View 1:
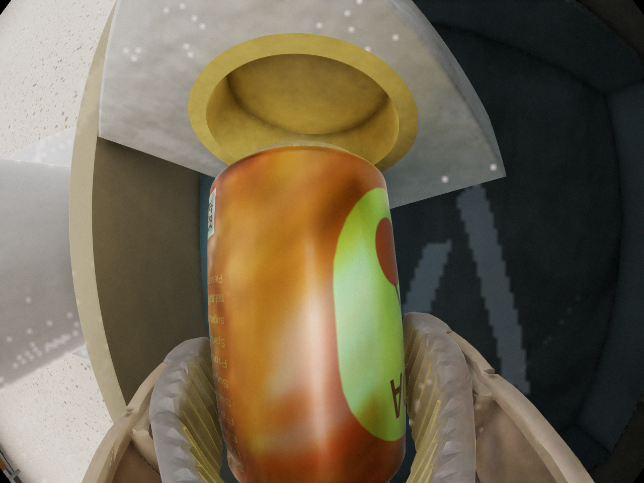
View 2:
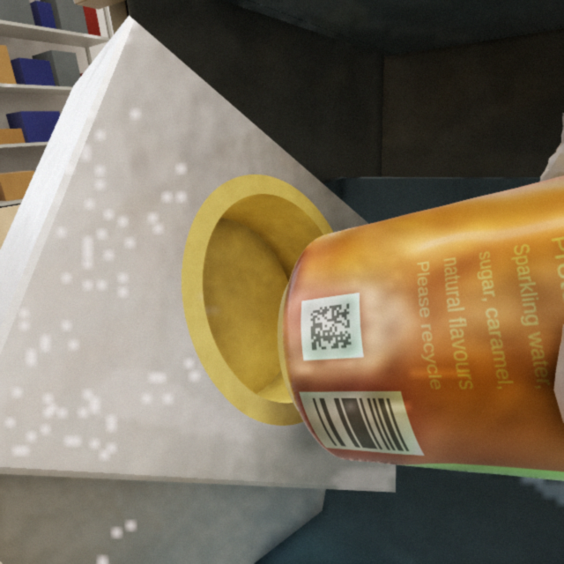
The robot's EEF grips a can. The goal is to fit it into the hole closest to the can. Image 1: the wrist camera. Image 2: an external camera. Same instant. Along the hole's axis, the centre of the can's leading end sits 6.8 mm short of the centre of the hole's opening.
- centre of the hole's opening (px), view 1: (300, 132)
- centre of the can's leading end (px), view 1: (297, 174)
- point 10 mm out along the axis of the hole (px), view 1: (297, 156)
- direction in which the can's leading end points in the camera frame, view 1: [-0.07, -0.97, 0.21]
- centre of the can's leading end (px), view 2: (320, 343)
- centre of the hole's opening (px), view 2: (287, 294)
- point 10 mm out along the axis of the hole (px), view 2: (312, 289)
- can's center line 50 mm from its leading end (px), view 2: (498, 329)
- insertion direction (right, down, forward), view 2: [-0.73, 0.18, 0.66]
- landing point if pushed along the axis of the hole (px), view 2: (303, 345)
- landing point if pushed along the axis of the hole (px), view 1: (299, 159)
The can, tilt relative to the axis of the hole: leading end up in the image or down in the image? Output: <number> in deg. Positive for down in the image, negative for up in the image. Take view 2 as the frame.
-1
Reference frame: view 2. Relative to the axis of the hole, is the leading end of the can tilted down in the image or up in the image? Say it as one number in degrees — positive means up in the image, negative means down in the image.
1
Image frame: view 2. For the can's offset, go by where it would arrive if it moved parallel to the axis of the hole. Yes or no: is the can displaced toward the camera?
No
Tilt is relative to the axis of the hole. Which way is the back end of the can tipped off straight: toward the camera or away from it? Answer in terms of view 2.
The back end is tipped away from the camera.
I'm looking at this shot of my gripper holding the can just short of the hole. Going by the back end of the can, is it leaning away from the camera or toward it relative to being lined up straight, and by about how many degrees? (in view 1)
Away from the camera, 3°
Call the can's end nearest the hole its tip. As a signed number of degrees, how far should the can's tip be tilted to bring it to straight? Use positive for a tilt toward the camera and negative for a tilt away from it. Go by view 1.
-3°
